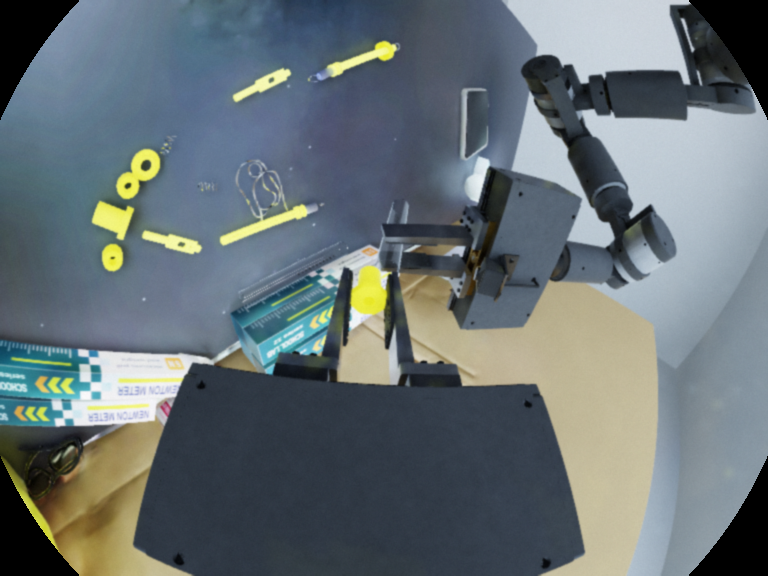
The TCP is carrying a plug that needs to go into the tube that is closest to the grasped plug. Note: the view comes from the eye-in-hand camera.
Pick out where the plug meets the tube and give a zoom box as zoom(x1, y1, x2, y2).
zoom(310, 220, 410, 320)
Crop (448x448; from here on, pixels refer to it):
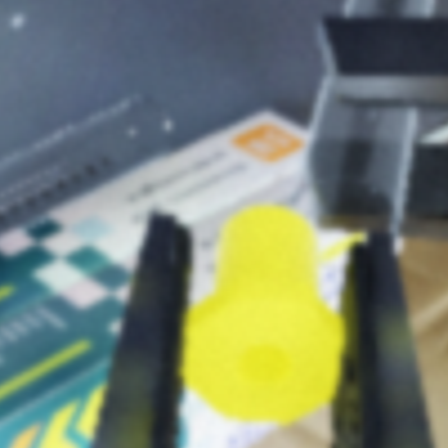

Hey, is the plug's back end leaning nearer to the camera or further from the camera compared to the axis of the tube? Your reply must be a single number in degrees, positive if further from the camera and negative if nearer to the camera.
2

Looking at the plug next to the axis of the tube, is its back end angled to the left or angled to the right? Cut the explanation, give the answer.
Right

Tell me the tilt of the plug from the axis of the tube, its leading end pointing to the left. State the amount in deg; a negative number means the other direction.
9

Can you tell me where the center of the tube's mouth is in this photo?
(341, 225)

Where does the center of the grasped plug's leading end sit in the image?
(268, 244)

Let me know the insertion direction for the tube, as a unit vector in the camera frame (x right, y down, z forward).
[0.12, -0.58, 0.81]

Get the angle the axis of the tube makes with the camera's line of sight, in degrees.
33°

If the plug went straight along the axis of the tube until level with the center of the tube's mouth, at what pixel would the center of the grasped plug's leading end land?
(277, 213)
